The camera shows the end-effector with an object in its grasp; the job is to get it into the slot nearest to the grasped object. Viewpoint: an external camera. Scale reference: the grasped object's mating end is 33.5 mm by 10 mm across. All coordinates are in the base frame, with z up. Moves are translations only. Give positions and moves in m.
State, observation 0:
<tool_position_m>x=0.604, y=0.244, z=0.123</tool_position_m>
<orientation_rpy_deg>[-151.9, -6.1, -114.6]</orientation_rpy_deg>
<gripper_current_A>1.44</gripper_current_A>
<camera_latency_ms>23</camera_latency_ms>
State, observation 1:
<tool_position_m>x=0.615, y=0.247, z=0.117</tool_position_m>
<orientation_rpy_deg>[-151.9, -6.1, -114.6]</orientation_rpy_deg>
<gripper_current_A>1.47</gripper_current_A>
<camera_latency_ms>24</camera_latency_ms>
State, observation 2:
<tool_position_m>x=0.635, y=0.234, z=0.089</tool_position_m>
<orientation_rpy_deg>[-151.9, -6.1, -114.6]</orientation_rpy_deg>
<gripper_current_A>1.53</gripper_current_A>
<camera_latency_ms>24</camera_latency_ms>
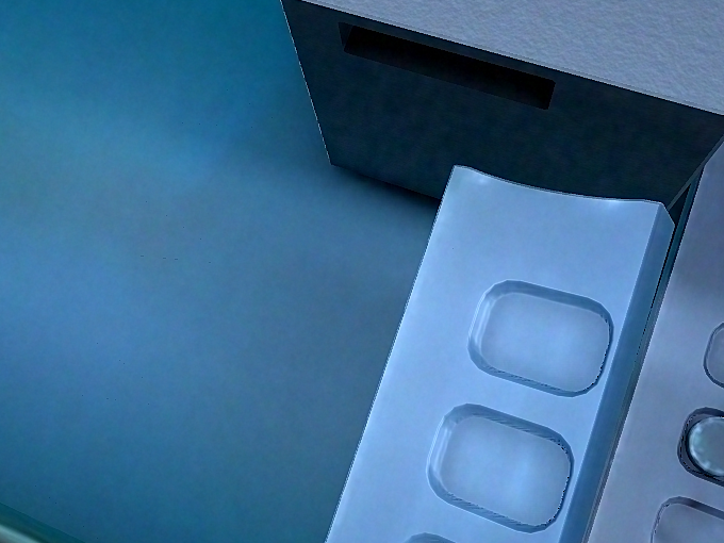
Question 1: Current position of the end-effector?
x=0.635, y=0.234, z=0.089
